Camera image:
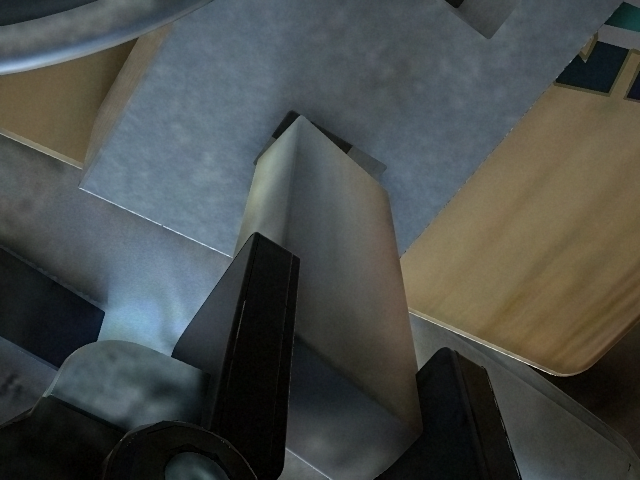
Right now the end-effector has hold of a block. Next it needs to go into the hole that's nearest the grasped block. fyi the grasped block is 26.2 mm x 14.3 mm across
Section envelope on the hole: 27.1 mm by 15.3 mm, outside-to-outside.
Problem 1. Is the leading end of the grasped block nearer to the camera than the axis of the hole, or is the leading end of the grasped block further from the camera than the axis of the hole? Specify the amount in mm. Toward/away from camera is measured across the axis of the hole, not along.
0 mm
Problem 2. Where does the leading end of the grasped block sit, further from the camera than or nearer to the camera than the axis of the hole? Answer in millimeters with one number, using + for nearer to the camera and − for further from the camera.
0
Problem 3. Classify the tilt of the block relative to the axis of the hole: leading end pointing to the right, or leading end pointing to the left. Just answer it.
Right
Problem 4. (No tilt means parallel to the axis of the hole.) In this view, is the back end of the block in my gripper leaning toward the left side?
Yes
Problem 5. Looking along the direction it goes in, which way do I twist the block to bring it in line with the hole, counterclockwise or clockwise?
Twist it 8° counterclockwise.
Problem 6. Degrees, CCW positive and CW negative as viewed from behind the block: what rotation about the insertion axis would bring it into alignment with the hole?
8°
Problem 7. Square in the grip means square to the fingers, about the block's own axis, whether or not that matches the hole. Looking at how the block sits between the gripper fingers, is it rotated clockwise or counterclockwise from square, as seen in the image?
Clockwise
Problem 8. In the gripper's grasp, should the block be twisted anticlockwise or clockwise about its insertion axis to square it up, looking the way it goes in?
Anticlockwise
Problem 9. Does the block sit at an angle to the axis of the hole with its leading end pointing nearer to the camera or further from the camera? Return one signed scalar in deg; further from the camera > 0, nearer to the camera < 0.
+9
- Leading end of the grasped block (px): (323, 176)
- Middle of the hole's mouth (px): (321, 165)
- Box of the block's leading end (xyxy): [256, 113, 389, 234]
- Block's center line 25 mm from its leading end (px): (322, 228)
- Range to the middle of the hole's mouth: 15.8 cm
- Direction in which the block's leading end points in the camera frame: [0.02, -0.47, 0.88]
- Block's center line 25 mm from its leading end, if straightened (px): (344, 241)
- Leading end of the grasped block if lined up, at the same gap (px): (325, 177)
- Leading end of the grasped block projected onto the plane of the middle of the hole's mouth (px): (319, 164)
